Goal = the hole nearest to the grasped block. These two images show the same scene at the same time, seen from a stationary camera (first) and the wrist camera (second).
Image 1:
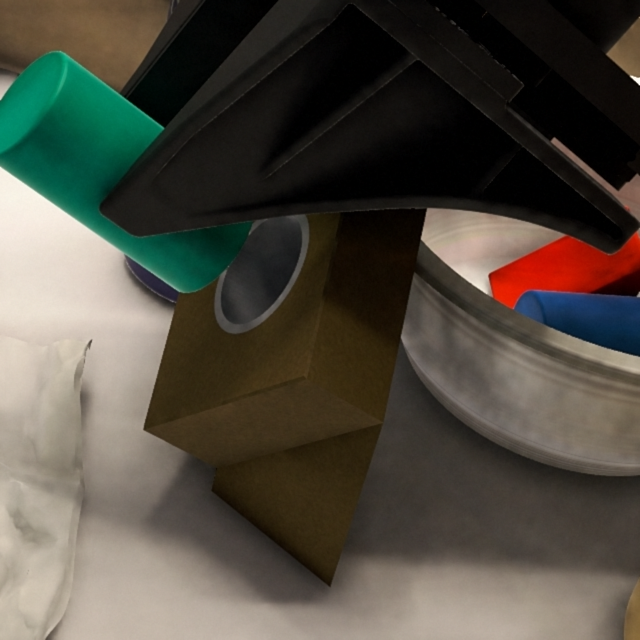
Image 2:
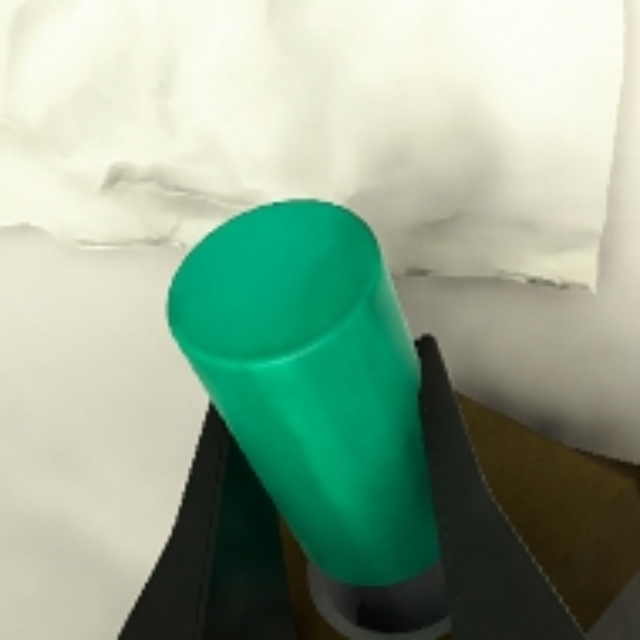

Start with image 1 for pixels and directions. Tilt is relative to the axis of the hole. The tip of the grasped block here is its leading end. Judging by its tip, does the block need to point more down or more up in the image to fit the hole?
up
